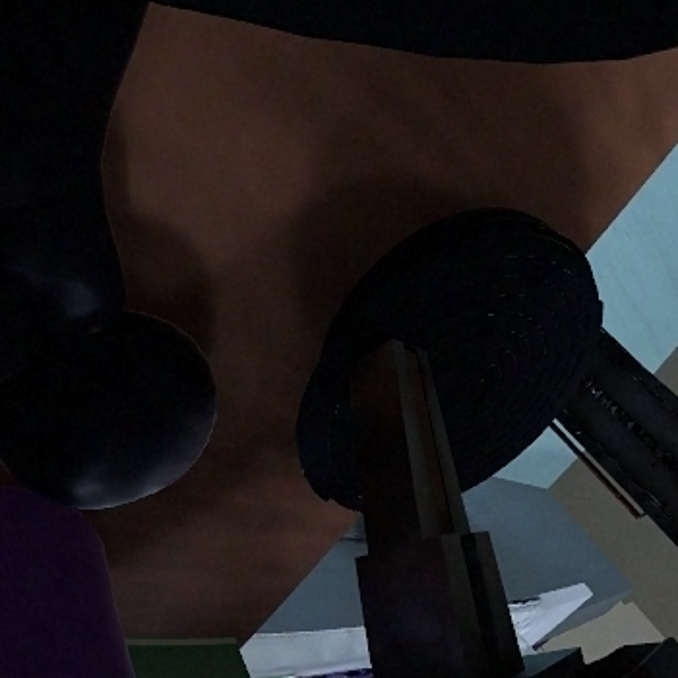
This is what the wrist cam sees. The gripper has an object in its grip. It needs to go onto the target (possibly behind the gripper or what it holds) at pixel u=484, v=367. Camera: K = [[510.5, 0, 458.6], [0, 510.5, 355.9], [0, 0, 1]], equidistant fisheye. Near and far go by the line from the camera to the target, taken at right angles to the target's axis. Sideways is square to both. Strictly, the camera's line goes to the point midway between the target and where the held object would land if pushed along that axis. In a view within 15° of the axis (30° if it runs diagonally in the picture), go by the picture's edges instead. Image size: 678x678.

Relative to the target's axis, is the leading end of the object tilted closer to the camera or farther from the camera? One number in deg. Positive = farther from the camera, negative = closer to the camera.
-1
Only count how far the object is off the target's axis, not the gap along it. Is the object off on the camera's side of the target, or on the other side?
the camera's side
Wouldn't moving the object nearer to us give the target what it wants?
No
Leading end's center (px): (465, 392)
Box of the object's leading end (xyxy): [295, 231, 595, 507]
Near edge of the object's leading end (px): (370, 296)
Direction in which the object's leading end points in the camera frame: [-0.53, -0.60, 0.60]
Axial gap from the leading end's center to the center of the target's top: 18.0 mm
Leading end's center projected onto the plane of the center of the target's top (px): (437, 360)
